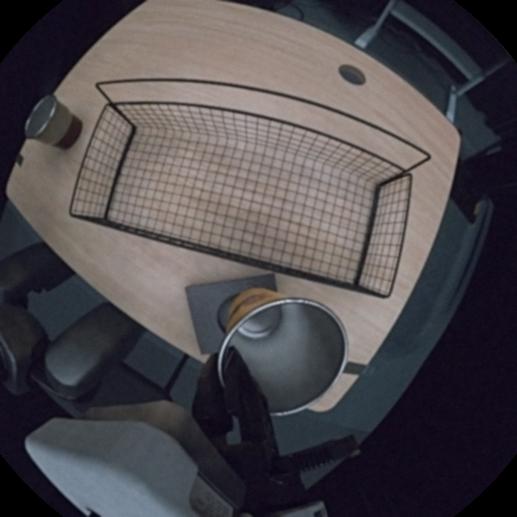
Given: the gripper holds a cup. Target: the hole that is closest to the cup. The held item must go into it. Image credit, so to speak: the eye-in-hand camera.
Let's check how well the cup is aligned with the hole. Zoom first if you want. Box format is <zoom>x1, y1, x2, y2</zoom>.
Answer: <zoom>170, 250, 320, 400</zoom>
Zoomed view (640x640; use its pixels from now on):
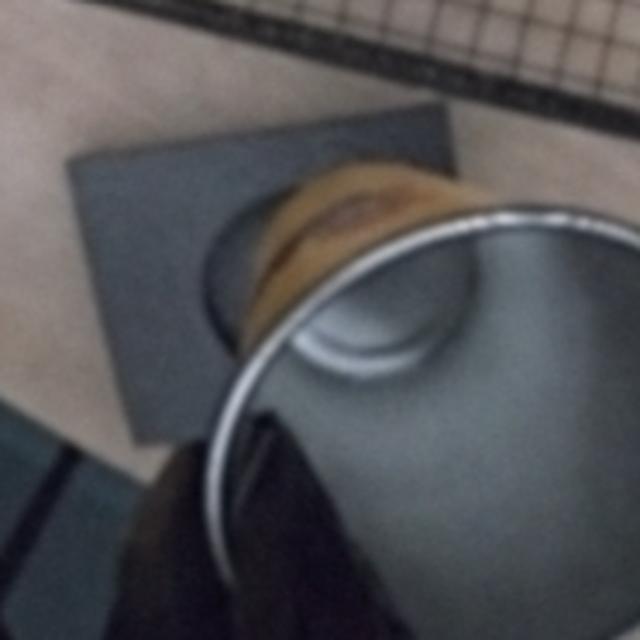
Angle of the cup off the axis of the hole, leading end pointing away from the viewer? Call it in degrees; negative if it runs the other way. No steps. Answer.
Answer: 1
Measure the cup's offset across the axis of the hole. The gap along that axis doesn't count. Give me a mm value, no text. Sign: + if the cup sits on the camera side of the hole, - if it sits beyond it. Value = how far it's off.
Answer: 13.3
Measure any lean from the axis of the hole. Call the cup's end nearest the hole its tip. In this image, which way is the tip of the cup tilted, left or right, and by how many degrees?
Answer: Left, 8 degrees
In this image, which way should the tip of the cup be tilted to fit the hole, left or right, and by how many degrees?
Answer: Right, 8 degrees
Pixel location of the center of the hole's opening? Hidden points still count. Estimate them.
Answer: (310, 292)
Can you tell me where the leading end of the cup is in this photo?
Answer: (372, 276)
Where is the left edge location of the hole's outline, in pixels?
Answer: (201, 287)
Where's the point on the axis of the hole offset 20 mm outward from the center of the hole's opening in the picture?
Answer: (307, 316)
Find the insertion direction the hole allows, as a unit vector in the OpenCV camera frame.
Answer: [-0.03, -0.06, 1.00]
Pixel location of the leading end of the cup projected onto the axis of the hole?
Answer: (307, 323)
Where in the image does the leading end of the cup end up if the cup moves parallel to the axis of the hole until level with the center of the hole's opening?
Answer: (370, 249)
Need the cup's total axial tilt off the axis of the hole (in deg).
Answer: 8°
